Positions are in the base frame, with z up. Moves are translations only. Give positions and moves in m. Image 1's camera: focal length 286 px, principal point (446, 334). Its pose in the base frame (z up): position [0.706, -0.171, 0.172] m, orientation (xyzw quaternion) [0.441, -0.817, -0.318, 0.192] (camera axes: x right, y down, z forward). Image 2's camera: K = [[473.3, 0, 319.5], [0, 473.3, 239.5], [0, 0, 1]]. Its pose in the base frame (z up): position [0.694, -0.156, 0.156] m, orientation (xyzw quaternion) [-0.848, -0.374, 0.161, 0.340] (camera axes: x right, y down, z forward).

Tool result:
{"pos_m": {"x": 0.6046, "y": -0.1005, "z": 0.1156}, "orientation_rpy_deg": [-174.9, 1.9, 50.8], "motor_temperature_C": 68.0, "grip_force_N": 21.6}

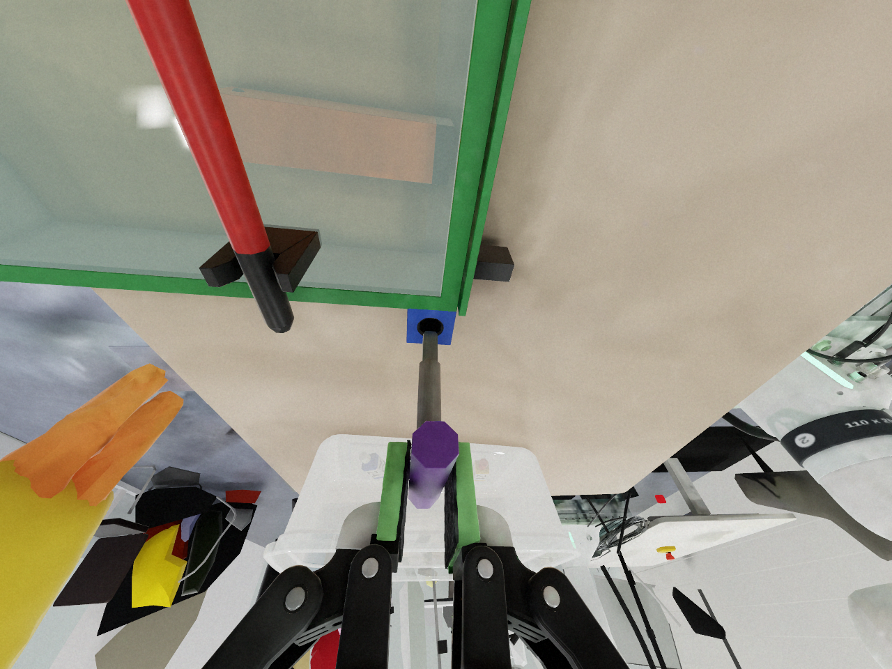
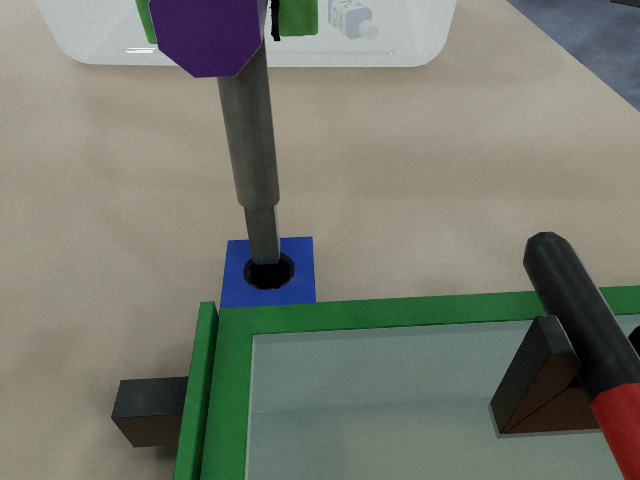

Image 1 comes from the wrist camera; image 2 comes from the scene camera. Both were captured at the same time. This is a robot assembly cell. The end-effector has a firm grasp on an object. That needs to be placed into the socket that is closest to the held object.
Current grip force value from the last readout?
21.6 N

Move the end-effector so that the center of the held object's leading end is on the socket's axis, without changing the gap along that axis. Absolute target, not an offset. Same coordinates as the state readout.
{"x": 0.6032, "y": -0.0997, "z": 0.1156}

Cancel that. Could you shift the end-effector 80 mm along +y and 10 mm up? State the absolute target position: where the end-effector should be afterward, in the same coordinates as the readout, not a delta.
{"x": 0.6046, "y": -0.0205, "z": 0.1256}
